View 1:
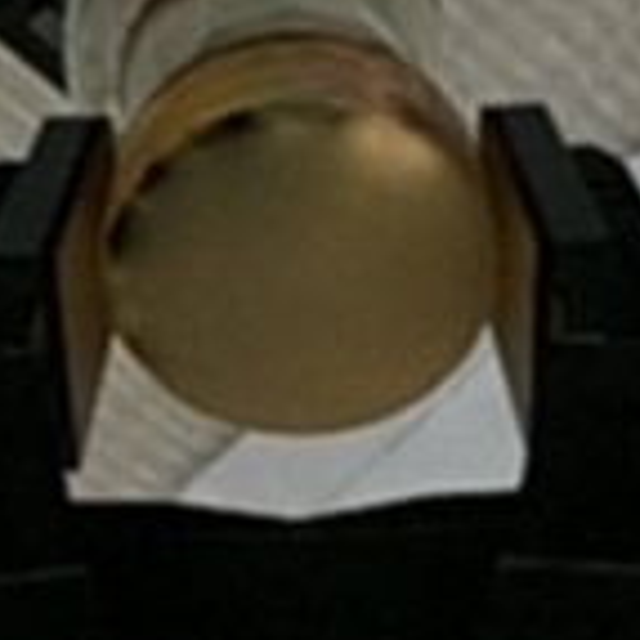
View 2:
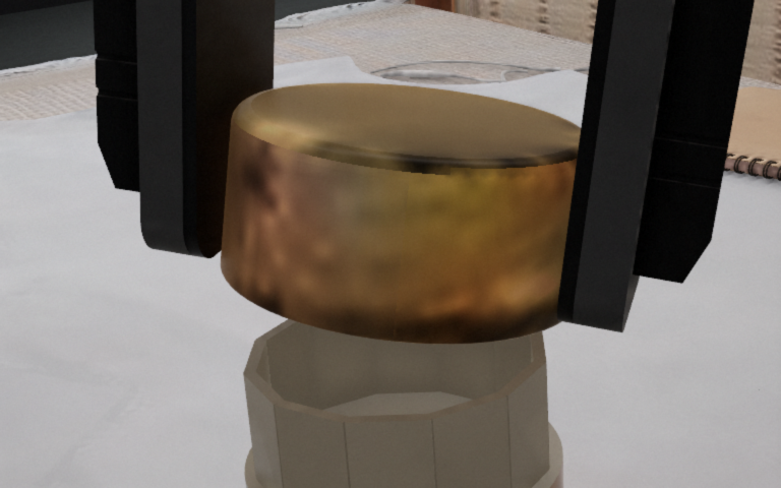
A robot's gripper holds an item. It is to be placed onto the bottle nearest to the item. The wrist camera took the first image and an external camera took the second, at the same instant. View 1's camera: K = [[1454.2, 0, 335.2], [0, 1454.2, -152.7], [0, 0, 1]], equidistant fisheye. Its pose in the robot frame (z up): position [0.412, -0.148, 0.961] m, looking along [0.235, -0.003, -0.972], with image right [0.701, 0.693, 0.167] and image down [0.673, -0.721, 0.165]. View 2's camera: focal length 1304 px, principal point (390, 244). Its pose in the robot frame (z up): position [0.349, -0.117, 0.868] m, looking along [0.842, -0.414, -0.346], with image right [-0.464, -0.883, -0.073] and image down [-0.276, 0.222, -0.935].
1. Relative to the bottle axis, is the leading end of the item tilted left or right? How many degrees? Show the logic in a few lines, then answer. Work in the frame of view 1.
Leading end at (298, 198)
10 mm back along its center line: (299, 243)
If it were straight, that would be at (312, 235)
The difference has a component of 15.9 px left
At about 9.58 px/mm, that's 15.9 / 9.58 = 1.7 mm
Its back end leans asin(1.7 / 10) = 10° that way, so its leading end points right
Answer: right, 10 degrees
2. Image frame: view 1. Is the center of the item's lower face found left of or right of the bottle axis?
left
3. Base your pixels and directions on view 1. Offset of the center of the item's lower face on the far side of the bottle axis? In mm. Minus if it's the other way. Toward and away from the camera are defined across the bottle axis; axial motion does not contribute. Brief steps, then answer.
View 1: leading end at (298, 198), bottle at (291, 152)
View 2: leading end at (399, 277), bottle at (395, 350)
Let g be the gap along the axis, d the offset away from view 1's camera, and s the offset to the right in view 1
s ≈ -1.1 mm
In view 1 it looks 5.1 mm out along the axis: 0.39 g + 0.92 d + 0.01 s = 5.1
In view 2 it looks 8.2 mm out along the axis: 0.91 g + 0.42 d + 0.01 s = 8.2
Solving: g = 8.0 mm, d = 2.2 mm
Answer: +2.2
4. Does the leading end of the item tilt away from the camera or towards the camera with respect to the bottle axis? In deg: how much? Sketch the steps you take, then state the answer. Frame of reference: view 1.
Leading end at (298, 198)
10 mm back along its center line: (299, 243)
If it were straight, that would be at (312, 235)
The difference has a component of 3.9 px away from the camera
At about 8.52 px/mm, that's 3.9 / 8.52 = 0.5 mm
Its back end leans asin(0.5 / 10) = 3° that way, so its leading end points towards the camera
Answer: towards, 3 degrees
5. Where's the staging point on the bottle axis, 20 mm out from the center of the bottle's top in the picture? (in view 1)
(319, 222)
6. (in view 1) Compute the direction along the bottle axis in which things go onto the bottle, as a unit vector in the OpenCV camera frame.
[-0.17, -0.16, 0.97]
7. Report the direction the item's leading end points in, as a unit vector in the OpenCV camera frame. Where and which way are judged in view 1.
[-0.02, -0.26, 0.96]
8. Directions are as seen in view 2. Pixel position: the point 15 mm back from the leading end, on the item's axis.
(412, 149)
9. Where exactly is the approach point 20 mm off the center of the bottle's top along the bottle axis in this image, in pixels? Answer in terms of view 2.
(382, 183)
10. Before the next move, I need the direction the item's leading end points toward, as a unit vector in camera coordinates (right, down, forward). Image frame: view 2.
[-0.09, 0.95, 0.30]
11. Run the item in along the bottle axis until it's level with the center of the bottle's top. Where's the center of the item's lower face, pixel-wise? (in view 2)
(404, 341)
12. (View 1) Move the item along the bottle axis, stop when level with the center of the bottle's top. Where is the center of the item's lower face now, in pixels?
(288, 170)
